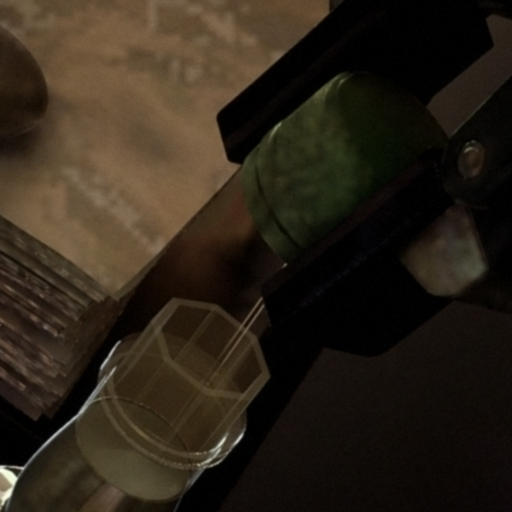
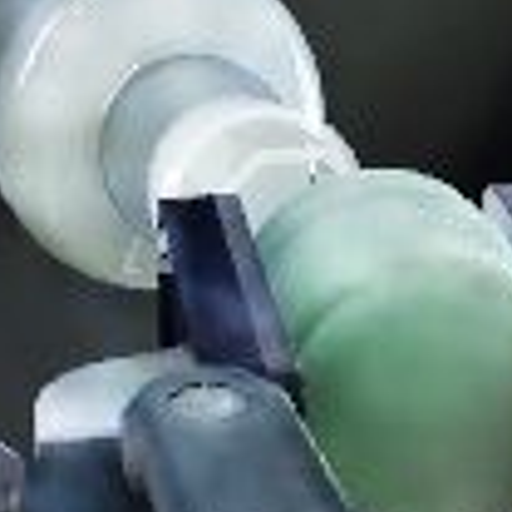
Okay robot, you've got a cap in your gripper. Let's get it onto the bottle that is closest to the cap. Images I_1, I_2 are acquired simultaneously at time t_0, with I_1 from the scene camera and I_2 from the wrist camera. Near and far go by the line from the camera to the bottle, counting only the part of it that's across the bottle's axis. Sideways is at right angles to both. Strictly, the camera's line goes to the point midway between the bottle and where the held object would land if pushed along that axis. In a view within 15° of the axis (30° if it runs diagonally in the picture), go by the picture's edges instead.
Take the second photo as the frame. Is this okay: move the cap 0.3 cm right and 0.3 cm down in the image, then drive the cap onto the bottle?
No. Tilt the cap's tail end 7° right and 8° up in the image, pivoting on its leading end. Then make that move, and guide it straight on.
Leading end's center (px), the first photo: [307, 217]
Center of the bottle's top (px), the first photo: [211, 348]
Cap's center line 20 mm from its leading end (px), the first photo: [399, 139]
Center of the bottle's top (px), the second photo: [293, 238]
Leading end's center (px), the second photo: [371, 301]
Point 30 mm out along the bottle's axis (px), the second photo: [389, 324]
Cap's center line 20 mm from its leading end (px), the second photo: [425, 412]
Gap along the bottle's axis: 3.3 cm
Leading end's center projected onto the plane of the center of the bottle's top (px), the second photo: [268, 211]
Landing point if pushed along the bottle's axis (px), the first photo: [199, 360]
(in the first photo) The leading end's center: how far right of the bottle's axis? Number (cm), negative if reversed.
0.0
